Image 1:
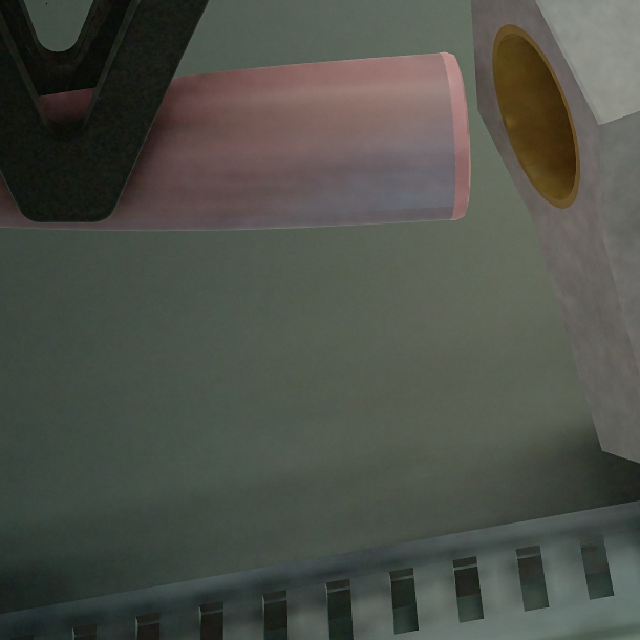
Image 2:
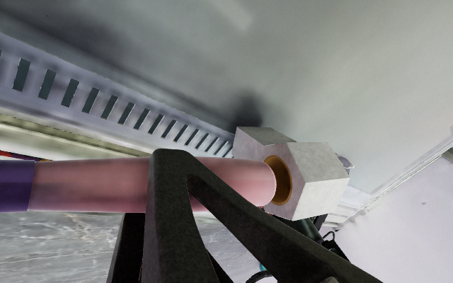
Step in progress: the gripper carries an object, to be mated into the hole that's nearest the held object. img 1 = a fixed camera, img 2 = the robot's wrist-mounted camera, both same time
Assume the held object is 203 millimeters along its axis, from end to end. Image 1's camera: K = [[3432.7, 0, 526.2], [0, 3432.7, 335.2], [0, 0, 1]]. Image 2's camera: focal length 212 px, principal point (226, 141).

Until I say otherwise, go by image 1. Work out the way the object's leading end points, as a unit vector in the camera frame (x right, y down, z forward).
[0.98, -0.03, 0.17]
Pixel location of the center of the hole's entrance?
(535, 117)
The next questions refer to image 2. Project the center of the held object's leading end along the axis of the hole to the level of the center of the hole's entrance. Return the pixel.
(275, 180)
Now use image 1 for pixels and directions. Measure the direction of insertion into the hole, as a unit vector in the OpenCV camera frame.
[0.88, -0.33, 0.33]
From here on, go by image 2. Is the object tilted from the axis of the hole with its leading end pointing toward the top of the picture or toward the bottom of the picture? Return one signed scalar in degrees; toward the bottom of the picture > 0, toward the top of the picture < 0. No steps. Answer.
0
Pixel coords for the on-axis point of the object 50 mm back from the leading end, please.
(193, 187)
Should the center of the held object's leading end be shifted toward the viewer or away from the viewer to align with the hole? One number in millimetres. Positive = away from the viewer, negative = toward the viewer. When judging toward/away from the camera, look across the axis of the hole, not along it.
+1
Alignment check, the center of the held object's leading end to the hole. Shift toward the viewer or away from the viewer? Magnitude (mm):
away, 1 mm
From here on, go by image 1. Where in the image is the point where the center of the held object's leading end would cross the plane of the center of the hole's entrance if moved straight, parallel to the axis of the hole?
(534, 113)
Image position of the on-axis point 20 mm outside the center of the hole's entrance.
(429, 154)
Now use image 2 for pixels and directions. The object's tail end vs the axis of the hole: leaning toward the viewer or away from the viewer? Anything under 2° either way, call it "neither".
toward
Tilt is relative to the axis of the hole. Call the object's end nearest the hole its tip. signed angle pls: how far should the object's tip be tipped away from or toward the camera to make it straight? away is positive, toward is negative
-21°
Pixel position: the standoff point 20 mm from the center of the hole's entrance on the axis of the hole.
(248, 182)
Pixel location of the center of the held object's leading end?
(258, 181)
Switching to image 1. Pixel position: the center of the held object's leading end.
(464, 138)
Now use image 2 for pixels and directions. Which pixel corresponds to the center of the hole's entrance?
(274, 179)
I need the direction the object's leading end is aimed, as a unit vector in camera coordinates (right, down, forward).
[0.69, 0.08, 0.72]
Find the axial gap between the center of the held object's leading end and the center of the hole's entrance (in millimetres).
13 mm
